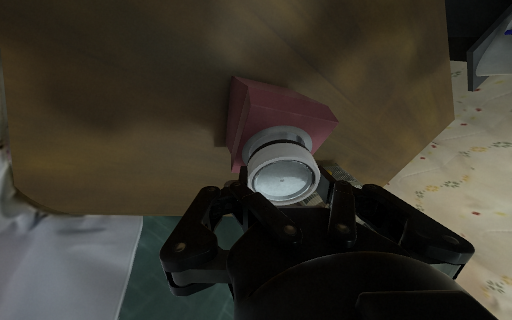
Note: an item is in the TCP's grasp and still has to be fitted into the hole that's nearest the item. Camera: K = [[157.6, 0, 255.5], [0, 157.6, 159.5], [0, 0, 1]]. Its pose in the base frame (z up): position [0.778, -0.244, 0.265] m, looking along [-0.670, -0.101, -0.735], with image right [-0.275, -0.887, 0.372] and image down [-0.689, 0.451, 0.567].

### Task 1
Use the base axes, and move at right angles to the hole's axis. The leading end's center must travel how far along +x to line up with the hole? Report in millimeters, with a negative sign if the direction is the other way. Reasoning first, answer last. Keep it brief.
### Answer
Move right ≈ 0.6 mm, along [-0.02, -0.94, 0.33]
Move farther from the camera ≈ 13.2 mm, along [-0.99, -0.03, -0.13]
x: 0.6 × -0.02 + 13.2 × -0.99 = -13.1 mm
=> -13.1

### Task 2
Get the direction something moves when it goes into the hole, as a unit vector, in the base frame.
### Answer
[0.13, -0.33, -0.94]

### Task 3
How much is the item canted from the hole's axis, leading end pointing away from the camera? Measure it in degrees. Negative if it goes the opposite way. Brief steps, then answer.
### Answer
Leading end at (279, 165)
20 mm back along its center line: (282, 179)
If it were straight, that would be at (282, 181)
The difference has a component of 2.0 px closer to the camera
At about 0.51 px/mm, that's 2.0 / 0.51 = 3.9 mm
Its rear end leans asin(3.9 / 20) = 11° that way, so its leading end points farther from the camera
=> +11

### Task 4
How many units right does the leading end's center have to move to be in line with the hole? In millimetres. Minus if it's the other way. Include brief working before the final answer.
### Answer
Leading end at (279, 165), hole at (276, 153)
Gap along the axis ≈ 29.1 mm
Pushed straight in, it lands at (274, 146)
Its miss has a component of 0.5 px left
Scale that way ≈ 0.81 px/mm
Offset = 0.5 / 0.81 = 0.6 mm
=> +0.6

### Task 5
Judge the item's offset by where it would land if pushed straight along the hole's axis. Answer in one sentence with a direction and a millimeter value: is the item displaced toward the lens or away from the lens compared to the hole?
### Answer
It is displaced 13.2 mm toward the lens.

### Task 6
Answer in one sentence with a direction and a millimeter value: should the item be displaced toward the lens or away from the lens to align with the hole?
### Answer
It should be displaced 13.2 mm away from the lens.
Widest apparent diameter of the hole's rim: 58 px
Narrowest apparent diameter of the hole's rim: 37 px
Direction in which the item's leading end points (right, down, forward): [-0.03, -0.64, 0.77]
